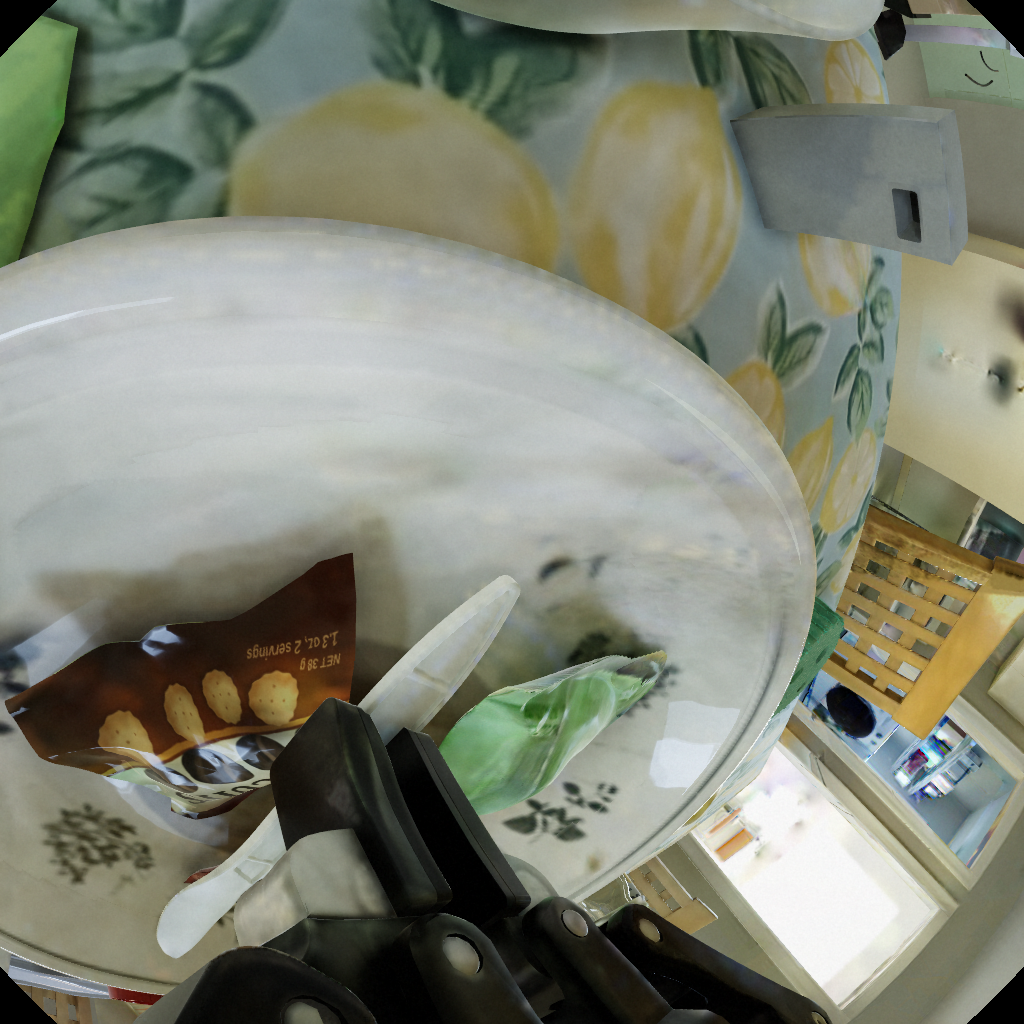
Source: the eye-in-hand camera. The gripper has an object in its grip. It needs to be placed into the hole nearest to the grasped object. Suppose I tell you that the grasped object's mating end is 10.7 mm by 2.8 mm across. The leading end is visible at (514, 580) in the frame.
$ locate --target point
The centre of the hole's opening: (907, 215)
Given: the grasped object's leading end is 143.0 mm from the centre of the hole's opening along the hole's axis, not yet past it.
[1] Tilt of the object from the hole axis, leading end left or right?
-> left
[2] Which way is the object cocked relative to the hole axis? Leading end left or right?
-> left
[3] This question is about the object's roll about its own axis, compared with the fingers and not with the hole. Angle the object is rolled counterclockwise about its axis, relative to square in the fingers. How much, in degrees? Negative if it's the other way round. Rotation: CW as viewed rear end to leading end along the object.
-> 0.9
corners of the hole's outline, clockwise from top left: (891, 187), (916, 191), (921, 243), (897, 238)
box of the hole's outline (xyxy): [891, 187, 921, 243]
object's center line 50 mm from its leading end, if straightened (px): (302, 751)
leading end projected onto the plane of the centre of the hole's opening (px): (907, 215)
